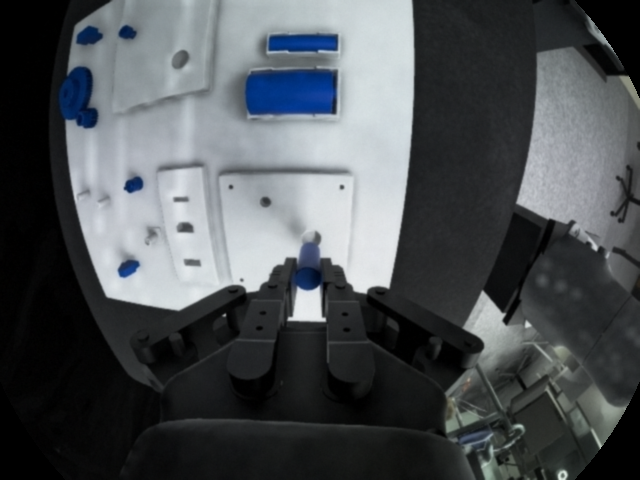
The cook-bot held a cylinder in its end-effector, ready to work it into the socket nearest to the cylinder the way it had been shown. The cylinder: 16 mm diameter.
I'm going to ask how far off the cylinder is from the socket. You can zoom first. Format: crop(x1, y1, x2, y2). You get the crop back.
crop(240, 190, 350, 300)
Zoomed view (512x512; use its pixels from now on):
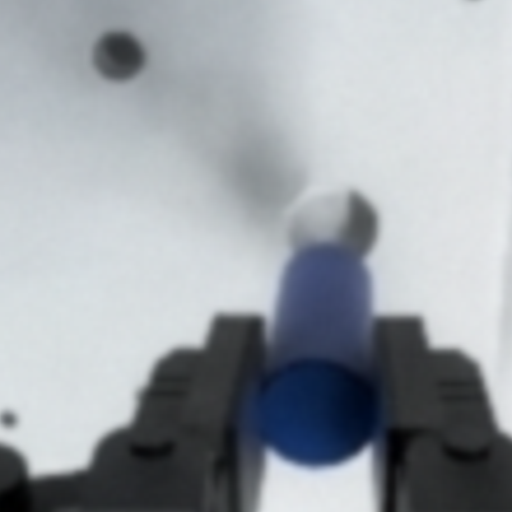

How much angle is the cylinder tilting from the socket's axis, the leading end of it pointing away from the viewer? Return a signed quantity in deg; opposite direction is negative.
7

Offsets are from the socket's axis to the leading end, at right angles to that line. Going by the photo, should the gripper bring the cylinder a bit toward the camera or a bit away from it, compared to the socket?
A bit toward the camera, 3 mm.
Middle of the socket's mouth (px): (330, 228)
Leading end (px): (326, 286)
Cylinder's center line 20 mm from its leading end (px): (322, 331)
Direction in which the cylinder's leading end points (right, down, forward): [-0.01, -0.30, 0.95]
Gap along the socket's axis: 17 mm
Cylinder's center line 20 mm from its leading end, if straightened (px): (323, 345)
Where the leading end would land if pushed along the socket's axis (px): (328, 244)
